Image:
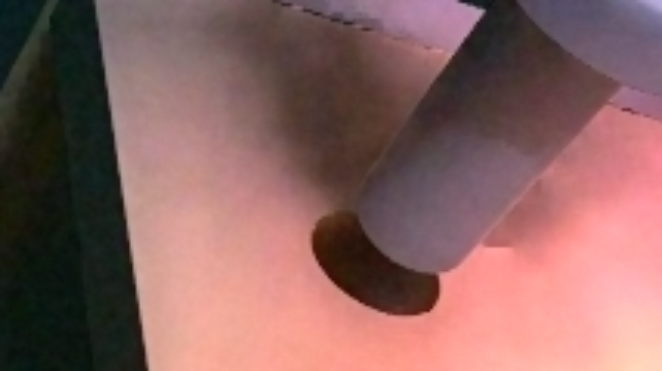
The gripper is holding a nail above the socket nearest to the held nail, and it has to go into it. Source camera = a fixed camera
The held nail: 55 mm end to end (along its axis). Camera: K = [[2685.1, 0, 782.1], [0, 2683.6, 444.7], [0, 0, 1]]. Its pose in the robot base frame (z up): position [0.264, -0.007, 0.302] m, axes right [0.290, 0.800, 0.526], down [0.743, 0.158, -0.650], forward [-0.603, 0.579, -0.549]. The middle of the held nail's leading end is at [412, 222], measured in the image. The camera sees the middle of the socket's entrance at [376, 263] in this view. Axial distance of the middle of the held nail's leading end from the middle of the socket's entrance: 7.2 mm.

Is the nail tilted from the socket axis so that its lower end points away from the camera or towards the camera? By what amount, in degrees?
Away, 9 deg
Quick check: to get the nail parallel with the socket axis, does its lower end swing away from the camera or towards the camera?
Towards
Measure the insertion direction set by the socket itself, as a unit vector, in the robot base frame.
[0.00, 0.00, -1.00]
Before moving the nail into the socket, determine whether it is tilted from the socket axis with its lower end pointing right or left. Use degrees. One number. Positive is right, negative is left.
-4
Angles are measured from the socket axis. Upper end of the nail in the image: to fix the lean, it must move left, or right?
left
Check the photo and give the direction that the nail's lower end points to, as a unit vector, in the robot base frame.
[-0.18, 0.02, -0.98]
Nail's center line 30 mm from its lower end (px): [546, 57]
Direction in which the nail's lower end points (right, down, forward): [-0.55, 0.51, 0.66]
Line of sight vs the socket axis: 55 deg
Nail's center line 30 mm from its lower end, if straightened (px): [541, 21]
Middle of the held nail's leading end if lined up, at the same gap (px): [405, 218]
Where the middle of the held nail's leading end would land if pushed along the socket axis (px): [383, 266]
